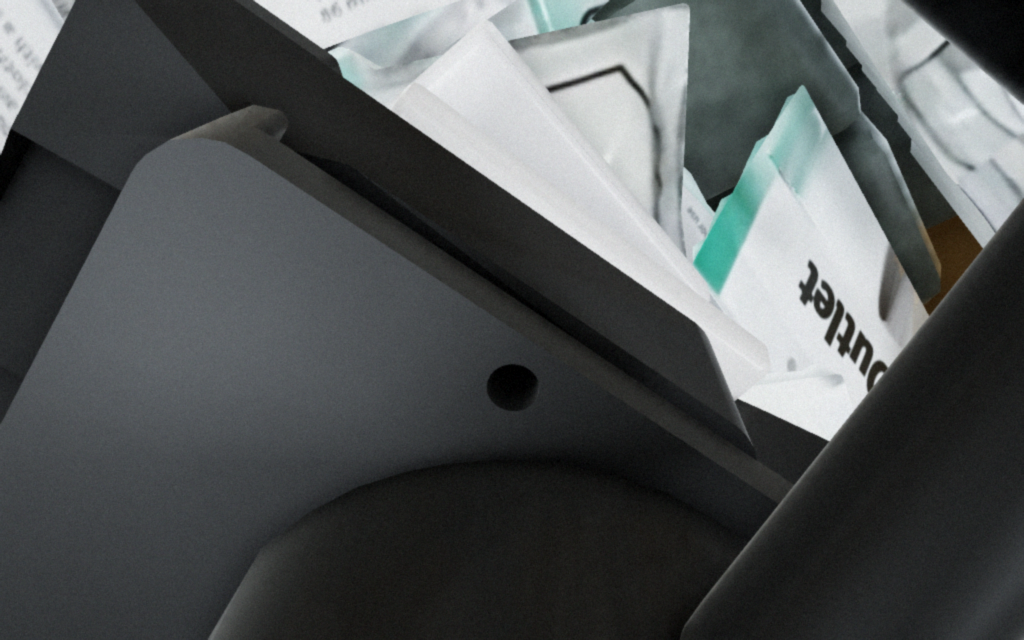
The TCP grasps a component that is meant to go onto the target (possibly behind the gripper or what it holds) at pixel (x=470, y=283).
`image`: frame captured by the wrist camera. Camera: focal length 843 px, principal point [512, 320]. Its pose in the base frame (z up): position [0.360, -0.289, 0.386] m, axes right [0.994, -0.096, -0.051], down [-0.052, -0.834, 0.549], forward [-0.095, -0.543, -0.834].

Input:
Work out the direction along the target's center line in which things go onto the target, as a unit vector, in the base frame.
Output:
[0.00, 0.00, -1.00]
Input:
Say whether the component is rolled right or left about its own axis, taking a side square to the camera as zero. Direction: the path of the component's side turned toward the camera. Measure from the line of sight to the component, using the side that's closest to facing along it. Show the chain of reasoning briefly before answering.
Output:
Across its leading end, its midline runs from [300, 245] to [629, 468]
Square to the camera, that would run from [278, 302] to [665, 423]
So it's rolled about 21° right
Answer: Right
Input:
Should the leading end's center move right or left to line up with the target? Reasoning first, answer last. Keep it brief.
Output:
Leading end at [473, 363], target at [470, 283]
Gap along the axis ≈ 33.7 mm
Pushed straight on, it lands at [485, 284]
Its miss has a component of 14.7 px right
Scale that way ≈ 3.97 px/mm
Offset = 14.7 / 3.97 = 3.7 mm
Answer: Left
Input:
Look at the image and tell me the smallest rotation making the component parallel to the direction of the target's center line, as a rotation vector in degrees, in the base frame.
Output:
[2, 5, 0]
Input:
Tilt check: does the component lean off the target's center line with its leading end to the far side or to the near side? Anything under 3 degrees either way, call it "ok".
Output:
ok
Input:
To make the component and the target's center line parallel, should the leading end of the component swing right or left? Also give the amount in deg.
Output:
Left, 5 degrees
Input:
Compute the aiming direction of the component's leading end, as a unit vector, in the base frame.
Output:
[0.09, -0.03, -1.00]
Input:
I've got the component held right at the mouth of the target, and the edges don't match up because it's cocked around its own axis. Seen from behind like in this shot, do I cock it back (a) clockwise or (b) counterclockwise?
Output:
a
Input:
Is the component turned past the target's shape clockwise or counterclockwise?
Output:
counterclockwise
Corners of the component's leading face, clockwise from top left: [412, 78], [771, 349], [516, 563], [213, 375]
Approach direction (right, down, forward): [0.05, -0.55, 0.83]
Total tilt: 5 degrees
